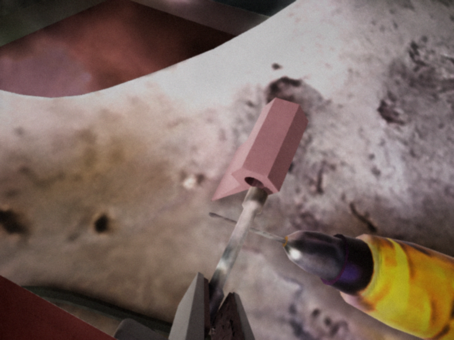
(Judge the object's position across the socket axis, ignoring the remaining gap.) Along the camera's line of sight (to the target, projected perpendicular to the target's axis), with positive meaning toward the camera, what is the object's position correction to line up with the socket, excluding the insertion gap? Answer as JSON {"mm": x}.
{"mm": 3.1}
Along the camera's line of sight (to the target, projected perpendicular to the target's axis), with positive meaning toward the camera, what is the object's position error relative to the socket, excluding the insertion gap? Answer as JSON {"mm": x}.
{"mm": -3.1}
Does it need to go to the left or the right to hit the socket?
left
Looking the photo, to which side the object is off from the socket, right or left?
Right
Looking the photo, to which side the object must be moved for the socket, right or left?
Left
